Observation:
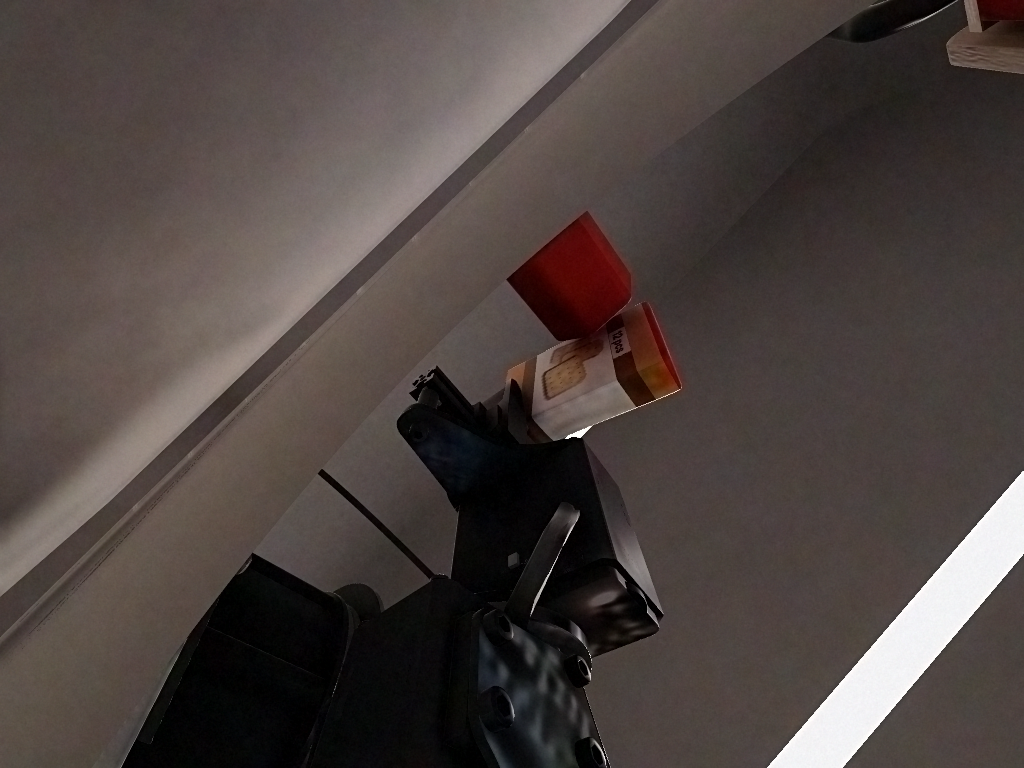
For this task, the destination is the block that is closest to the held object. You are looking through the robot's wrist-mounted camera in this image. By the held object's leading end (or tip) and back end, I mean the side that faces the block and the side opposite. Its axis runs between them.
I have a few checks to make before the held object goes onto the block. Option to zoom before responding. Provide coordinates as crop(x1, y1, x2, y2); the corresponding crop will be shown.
crop(420, 210, 740, 530)
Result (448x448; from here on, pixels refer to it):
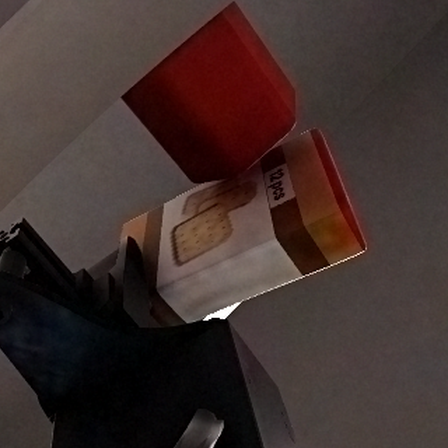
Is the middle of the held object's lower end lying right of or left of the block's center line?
Left
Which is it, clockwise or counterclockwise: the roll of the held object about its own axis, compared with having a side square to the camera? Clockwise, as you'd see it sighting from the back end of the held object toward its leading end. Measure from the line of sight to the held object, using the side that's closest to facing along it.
Counterclockwise
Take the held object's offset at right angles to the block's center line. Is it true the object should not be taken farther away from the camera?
No
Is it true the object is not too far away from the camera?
Yes
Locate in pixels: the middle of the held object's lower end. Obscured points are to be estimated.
[211, 216]
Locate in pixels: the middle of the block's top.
[244, 138]
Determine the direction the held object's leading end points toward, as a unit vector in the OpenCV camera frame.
[-0.56, -0.71, -0.42]
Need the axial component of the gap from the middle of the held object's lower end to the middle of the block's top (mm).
5.2 mm
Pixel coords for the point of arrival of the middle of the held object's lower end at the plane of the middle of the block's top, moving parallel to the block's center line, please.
[201, 204]
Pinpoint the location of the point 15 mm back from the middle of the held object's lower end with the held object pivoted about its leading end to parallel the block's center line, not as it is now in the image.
[239, 248]
